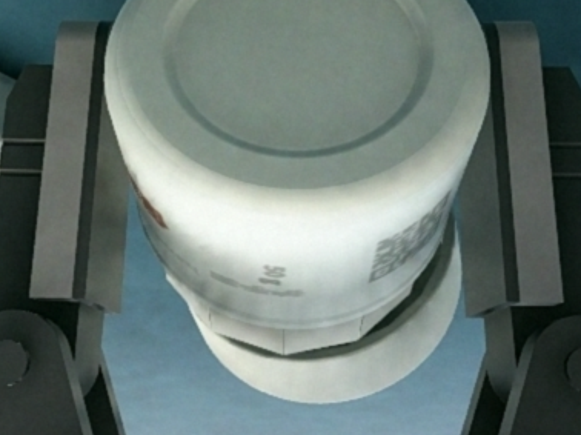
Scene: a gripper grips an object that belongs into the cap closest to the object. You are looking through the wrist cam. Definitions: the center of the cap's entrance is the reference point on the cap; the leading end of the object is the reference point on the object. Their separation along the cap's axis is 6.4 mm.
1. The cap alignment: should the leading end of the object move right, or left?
Right
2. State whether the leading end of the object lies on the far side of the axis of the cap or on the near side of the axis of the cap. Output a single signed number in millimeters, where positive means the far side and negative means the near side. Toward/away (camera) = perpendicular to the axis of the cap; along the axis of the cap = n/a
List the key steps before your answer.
Leading end at [291, 223], cap at [309, 226]
Gap along the axis ≈ 6.4 mm
Pushed straight in, it lands at [297, 241]
Its miss has a component of 11.2 px to the near side
Scale that way ≈ 4.71 px/mm
Offset = 11.2 / 4.71 = 2.4 mm
So: -2.4
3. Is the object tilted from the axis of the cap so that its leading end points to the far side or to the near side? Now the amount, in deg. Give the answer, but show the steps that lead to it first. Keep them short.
If it were straight, the object would be seen about 33° from end-on
It's seen about 27° from end-on
Its rear end leans 33 - 27 = 6° to the near side, so its leading end points to the far side
So: Far side, 6 degrees
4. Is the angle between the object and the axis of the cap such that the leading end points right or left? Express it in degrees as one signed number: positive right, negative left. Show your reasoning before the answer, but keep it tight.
Leading end at [291, 223]
30 mm back along its center line: [294, 127]
If it were straight, that would be at [256, 117]
The difference has a component of 33.0 px right
At about 6.9 px/mm, that's 33.0 / 6.9 = 4.8 mm
Its rear end leans asin(4.8 / 30) = 9° that way, so its leading end points left
So: -9
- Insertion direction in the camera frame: [0.19, 0.60, 0.78]
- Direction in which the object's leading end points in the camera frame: [0.01, 0.54, 0.84]
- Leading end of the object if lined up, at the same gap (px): [304, 207]
